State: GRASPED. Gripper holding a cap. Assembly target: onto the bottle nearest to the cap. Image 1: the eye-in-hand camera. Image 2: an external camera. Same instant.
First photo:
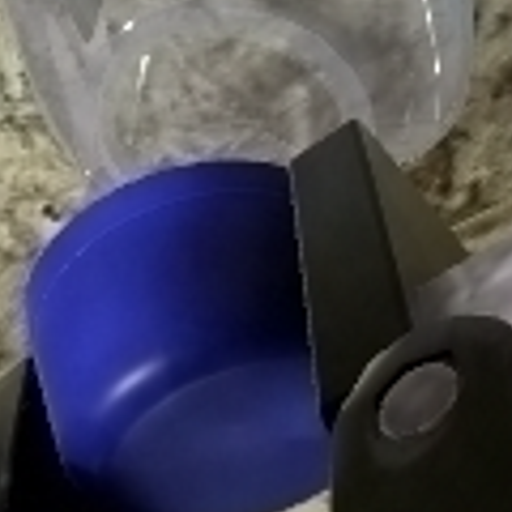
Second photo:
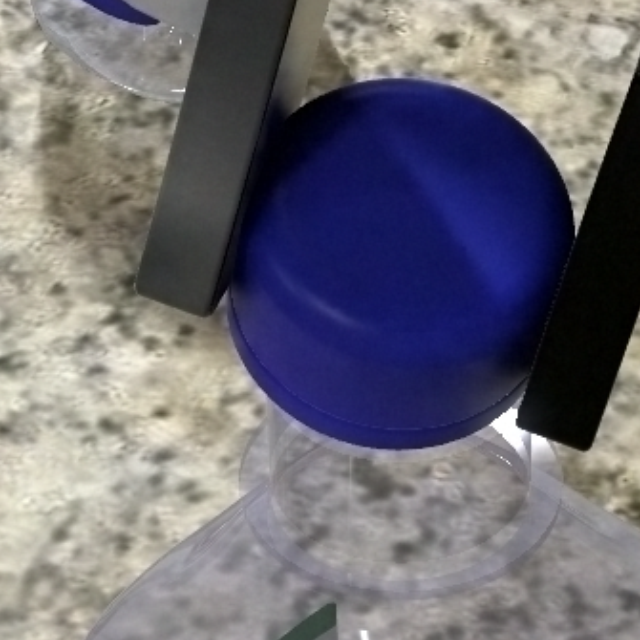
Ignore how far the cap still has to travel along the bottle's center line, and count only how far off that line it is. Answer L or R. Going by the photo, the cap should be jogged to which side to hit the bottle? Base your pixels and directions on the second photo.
R
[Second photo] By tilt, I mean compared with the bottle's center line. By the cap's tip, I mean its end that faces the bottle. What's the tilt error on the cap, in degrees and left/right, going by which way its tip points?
8° left
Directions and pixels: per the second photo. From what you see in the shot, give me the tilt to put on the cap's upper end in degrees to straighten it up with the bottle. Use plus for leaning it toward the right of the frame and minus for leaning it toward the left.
-8°
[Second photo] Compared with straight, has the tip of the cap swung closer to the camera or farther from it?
farther
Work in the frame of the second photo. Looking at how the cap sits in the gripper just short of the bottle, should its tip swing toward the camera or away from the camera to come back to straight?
Its tip should swing 18° toward the camera.
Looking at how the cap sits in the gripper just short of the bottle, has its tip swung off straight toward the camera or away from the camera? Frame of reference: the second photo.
Its tip has swung 18° away from the camera.
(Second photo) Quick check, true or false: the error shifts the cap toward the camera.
False
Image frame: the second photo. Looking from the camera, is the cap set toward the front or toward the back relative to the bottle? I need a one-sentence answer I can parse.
It is set toward the back.
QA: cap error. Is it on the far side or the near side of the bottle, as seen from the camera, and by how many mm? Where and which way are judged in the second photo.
Far side, 1.1 mm
